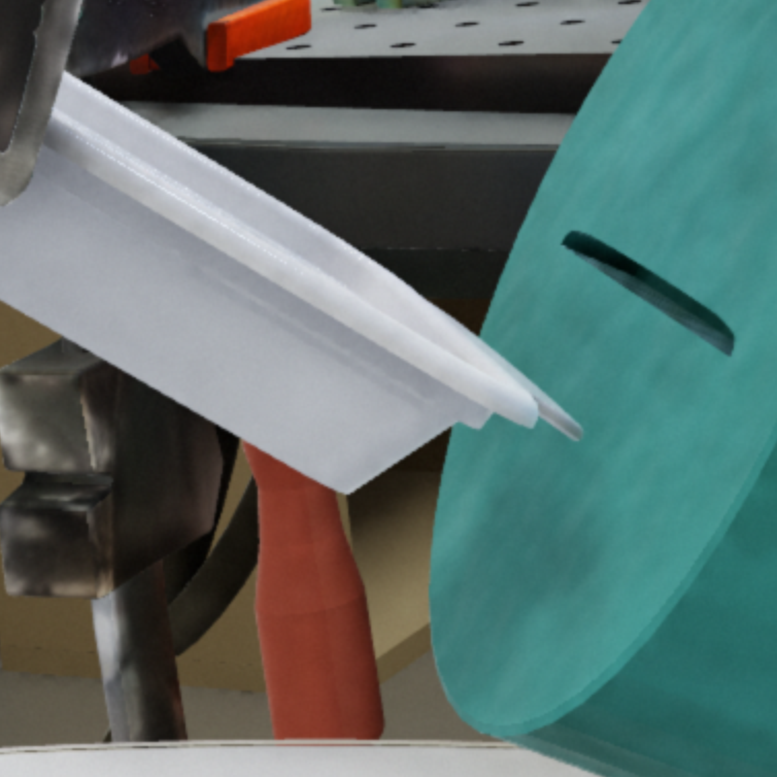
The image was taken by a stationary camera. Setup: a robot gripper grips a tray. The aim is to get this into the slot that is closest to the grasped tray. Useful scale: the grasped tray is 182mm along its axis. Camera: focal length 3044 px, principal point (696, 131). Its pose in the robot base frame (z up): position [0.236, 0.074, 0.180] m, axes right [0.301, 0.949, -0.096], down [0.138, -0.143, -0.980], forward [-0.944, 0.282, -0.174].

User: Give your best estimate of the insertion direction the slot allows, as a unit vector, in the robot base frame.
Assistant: [0.00, 0.85, -0.52]

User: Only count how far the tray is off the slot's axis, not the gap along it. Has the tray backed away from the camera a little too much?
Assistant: Yes

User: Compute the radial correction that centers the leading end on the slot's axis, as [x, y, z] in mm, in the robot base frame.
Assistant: [0.9, 9.9, 16.2]

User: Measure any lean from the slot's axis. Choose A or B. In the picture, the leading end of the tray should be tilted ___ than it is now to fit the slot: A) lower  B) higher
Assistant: B

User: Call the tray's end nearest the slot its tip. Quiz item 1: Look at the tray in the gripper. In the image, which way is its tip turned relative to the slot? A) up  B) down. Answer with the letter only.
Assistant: B

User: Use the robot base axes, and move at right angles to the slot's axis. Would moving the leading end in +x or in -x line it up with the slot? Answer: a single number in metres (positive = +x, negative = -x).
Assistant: 0.0009

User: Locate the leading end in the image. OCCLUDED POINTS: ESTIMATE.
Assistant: (541, 398)

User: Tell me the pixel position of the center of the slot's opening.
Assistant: (643, 283)

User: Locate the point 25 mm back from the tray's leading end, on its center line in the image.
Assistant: (381, 302)

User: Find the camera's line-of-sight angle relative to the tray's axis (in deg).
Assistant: 71

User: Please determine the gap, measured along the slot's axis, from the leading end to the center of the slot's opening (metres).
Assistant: 0.0060

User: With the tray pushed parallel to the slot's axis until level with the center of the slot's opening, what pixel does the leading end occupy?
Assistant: (581, 414)

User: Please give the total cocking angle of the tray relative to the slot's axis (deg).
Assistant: 8

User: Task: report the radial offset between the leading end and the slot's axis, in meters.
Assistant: 0.0190
